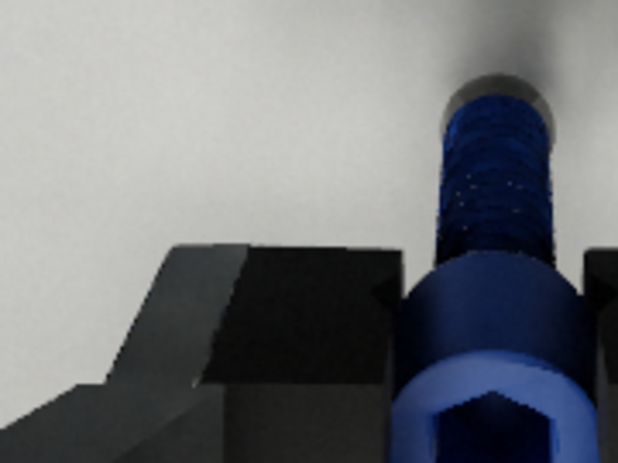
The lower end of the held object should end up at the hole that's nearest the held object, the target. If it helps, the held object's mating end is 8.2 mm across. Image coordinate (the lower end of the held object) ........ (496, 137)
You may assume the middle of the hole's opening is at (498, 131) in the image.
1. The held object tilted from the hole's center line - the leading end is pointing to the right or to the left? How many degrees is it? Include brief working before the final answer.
Leading end at (496, 137)
20 mm back along its center line: (494, 334)
If it were straight, that would be at (494, 273)
The difference has a component of 0.1 px to the right
At about 16.0 px/mm, that's 0.1 / 16.0 = 0.0 mm
Its tail end leans asin(0.0 / 20) = 0° that way
=> 0 deg
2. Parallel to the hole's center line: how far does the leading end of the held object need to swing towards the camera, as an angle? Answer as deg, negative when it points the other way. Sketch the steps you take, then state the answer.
Leading end at (496, 137)
20 mm back along its center line: (494, 334)
If it were straight, that would be at (494, 273)
The difference has a component of 63.9 px further from the camera
At about 16.1 px/mm, that's 63.9 / 16.1 = 4.0 mm
Its tail end leans asin(4.0 / 20) = 12° that way, so its leading end points nearer to the camera
=> -12
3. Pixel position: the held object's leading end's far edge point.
(495, 184)
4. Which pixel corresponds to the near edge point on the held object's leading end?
(496, 89)
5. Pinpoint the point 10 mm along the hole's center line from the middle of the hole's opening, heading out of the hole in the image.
(497, 190)
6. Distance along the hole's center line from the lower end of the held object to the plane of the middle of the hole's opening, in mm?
2.1 mm
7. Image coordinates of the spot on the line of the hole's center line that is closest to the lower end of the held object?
(497, 143)
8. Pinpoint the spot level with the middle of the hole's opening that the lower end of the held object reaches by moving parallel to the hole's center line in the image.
(496, 126)
